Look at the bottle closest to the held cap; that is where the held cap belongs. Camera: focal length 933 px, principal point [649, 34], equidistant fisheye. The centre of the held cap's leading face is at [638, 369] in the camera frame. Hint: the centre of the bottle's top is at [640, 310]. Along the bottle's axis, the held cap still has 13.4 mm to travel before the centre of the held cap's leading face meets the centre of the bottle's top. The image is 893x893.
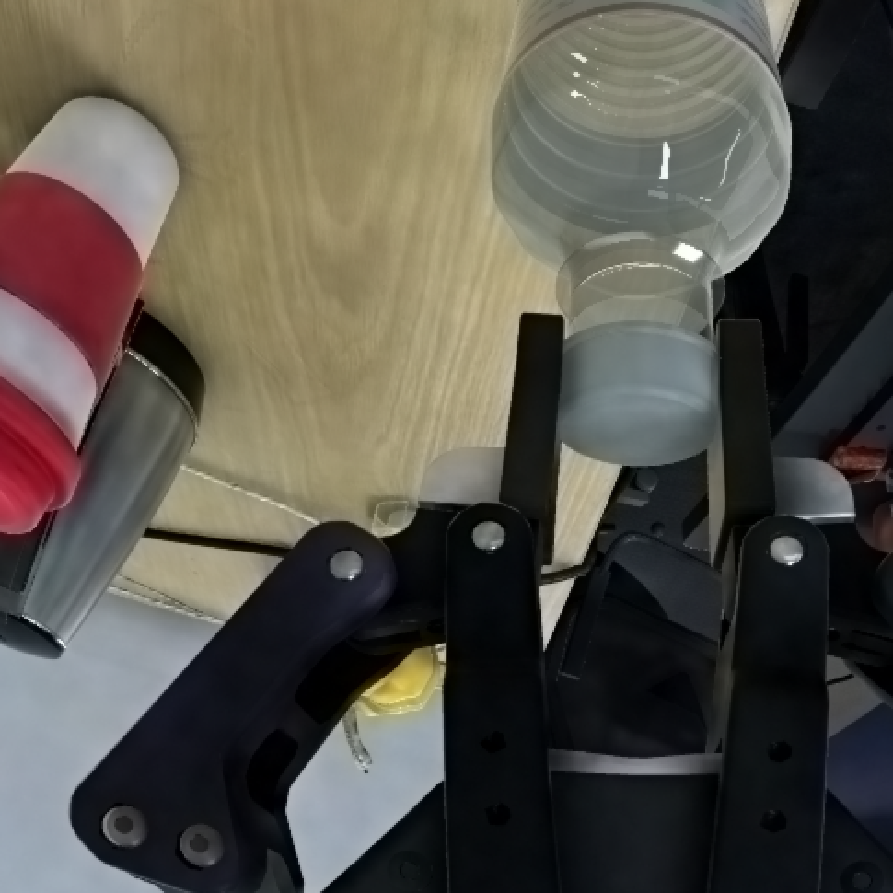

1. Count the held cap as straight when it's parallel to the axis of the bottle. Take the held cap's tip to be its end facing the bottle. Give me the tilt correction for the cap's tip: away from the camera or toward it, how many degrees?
Away from the camera, 4.5°

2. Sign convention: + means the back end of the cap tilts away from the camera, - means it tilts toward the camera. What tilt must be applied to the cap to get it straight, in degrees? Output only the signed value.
-4.5

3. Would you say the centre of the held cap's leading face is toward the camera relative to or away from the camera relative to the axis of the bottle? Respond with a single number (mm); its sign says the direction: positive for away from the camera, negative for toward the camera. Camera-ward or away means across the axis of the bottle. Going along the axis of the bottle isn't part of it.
-0.3
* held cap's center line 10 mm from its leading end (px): [636, 420]
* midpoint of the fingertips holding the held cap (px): [638, 353]
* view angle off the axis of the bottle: 49.8 deg
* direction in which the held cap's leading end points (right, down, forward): [0.01, -0.61, 0.79]
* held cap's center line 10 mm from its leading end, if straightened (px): [637, 418]
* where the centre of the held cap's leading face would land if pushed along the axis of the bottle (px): [638, 309]
